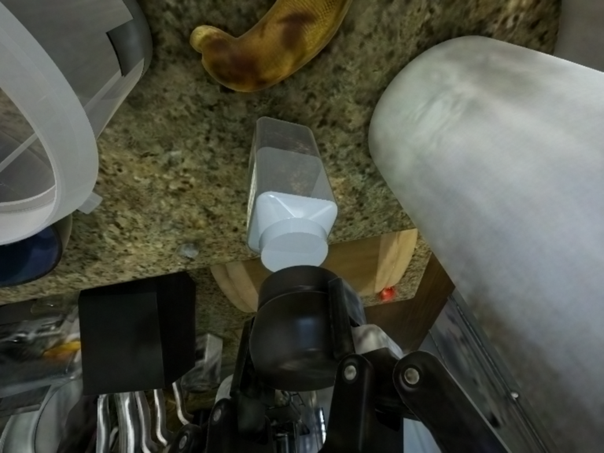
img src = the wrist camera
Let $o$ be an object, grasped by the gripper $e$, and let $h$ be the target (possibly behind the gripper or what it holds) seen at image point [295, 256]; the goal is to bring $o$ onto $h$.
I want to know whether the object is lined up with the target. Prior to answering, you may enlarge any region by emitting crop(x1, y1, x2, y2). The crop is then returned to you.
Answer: crop(200, 180, 420, 400)
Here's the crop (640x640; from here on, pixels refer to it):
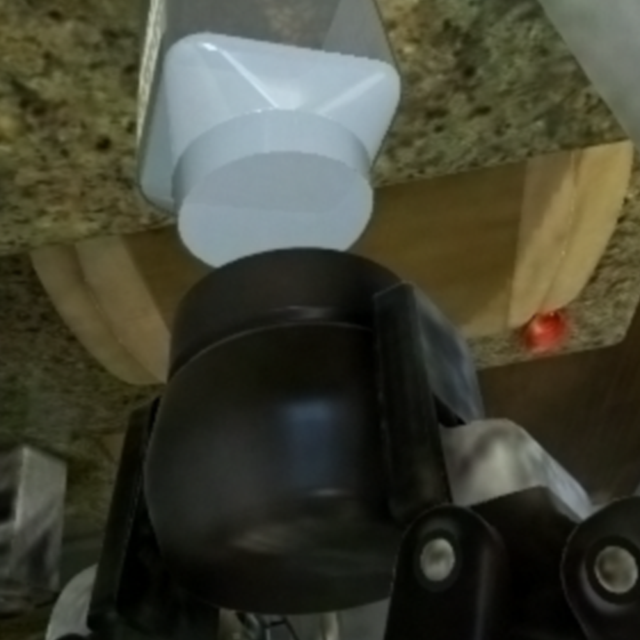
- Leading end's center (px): (296, 325)
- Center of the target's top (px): (276, 221)
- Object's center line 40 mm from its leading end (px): (314, 547)
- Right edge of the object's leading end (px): (418, 311)
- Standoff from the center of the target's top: 22.2 mm
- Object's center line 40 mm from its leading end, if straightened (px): (330, 552)
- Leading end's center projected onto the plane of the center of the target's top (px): (282, 234)
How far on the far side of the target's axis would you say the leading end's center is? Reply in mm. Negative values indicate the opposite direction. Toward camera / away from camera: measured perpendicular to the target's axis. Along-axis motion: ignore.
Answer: 4.5
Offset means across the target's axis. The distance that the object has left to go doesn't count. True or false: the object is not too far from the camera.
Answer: False
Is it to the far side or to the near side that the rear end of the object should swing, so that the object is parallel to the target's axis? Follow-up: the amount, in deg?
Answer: Far side, 4.2°
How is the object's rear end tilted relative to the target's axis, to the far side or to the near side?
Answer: Near side
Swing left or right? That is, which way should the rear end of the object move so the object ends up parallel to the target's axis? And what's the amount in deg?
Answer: Right, 3.3°
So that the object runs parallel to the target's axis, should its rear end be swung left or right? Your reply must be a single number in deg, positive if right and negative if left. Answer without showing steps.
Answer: 3.3
